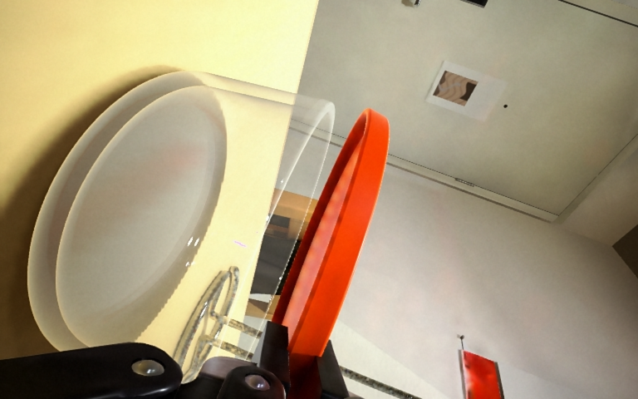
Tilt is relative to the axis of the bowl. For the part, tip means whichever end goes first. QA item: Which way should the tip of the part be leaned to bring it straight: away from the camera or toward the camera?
The tip should be leaned 5° away from the camera.

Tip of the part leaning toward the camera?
Yes

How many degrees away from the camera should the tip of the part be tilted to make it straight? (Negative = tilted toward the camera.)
5°

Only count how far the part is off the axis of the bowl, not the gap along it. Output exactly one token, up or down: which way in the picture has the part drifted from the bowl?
up
